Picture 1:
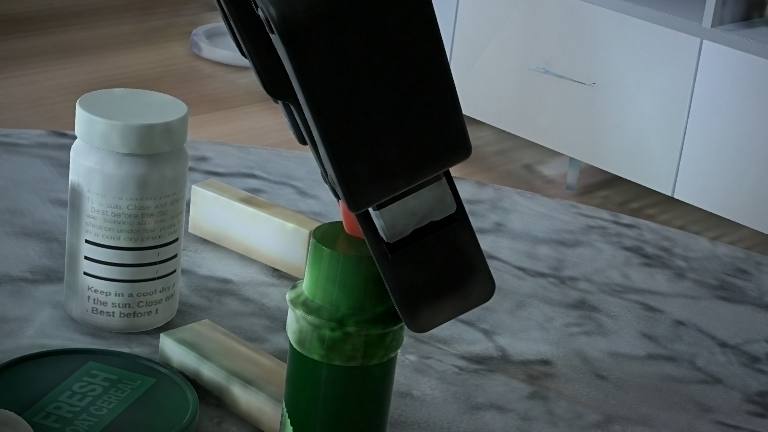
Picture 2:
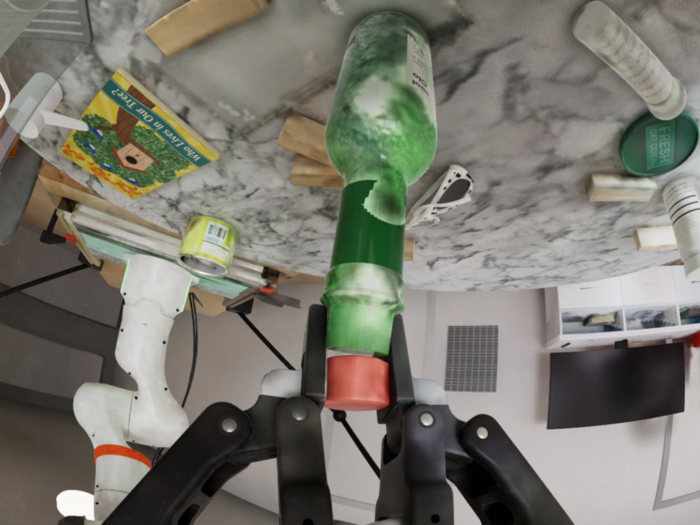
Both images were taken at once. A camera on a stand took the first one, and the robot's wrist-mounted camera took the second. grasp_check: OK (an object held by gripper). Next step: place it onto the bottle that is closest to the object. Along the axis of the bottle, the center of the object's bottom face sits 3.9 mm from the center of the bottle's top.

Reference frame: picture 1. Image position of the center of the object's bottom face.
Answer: [395, 219]
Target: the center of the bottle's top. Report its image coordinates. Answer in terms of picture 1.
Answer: [357, 237]
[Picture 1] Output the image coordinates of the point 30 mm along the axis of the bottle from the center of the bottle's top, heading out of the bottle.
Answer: [372, 109]
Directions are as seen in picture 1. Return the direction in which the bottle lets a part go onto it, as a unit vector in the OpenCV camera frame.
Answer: [-0.11, 0.92, 0.36]
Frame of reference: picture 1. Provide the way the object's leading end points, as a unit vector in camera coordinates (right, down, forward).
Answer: [0.14, 0.91, 0.39]
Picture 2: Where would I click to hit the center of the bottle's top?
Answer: [356, 352]
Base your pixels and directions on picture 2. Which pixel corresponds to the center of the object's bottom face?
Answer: [354, 365]
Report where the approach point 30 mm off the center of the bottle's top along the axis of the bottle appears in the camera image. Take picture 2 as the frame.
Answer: [345, 444]
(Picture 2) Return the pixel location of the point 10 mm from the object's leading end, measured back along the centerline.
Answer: [353, 393]
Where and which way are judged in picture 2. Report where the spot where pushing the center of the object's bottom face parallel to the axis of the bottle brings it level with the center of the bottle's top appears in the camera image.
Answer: [355, 354]
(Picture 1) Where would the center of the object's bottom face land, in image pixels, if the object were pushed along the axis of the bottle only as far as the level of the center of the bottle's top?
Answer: [393, 235]
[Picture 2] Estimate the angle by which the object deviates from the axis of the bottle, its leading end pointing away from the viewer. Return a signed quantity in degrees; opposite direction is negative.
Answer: 14
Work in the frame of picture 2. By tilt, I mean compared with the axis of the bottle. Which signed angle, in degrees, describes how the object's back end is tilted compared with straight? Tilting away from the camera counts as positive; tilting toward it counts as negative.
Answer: -14°
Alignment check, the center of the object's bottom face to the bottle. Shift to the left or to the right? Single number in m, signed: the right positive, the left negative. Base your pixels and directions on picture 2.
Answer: 0.000
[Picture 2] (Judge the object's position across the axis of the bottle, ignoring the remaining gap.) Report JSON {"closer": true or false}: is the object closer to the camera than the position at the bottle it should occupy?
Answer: {"closer": false}
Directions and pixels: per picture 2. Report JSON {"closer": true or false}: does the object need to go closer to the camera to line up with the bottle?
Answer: {"closer": true}
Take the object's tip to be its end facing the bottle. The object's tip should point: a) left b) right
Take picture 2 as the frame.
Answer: b
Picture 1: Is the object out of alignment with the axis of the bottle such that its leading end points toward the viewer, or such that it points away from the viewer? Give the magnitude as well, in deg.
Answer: Away, 2°
